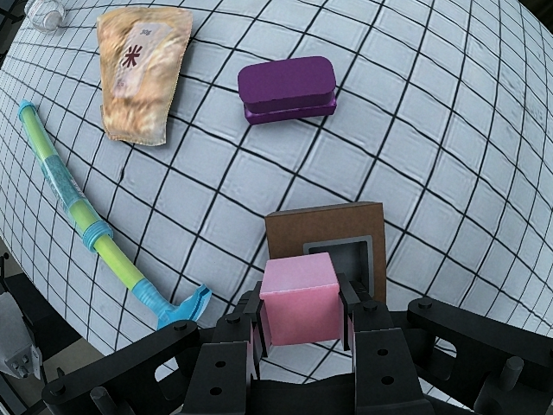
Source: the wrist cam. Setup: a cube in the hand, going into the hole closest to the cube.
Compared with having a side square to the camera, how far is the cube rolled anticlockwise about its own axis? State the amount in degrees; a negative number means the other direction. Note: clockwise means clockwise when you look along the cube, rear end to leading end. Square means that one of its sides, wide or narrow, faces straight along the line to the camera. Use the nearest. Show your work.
Across its leading end, its midline runs from (271, 284) to (331, 277)
Square to the camera, that would run from (271, 282) to (331, 279)
So it's rolled about 4° anticlockwise
Answer: 4

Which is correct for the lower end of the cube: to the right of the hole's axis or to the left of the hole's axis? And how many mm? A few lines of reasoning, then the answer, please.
Leading end at (301, 281), hole at (340, 272)
Gap along the axis ≈ 6.1 mm
Pushed straight in, it lands at (301, 277)
Its miss has a component of 39.4 px to the left
Scale that way ≈ 1.75 px/mm
Offset = 39.4 / 1.75 = 22.5 mm
Answer: Left, 22.5 mm

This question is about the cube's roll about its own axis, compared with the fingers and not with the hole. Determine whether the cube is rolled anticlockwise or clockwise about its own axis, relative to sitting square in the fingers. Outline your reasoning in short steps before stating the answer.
Across its leading end, its midline runs from (271, 284) to (331, 277)
Square in the fingers, that would run from (271, 283) to (331, 278)
So it's rolled about 2° anticlockwise
Answer: Anticlockwise

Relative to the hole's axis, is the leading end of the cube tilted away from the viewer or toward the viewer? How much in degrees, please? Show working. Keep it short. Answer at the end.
If it were straight, the cube would be seen about 20° from end-on
It's seen about 32° from end-on
Its rear end leans 32 - 20 = 12° away from the viewer, so its leading end points toward the viewer
Answer: Toward, 12°
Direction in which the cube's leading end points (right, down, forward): [0.06, -0.24, 0.97]
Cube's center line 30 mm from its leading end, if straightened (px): (301, 305)
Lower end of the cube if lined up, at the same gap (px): (342, 275)
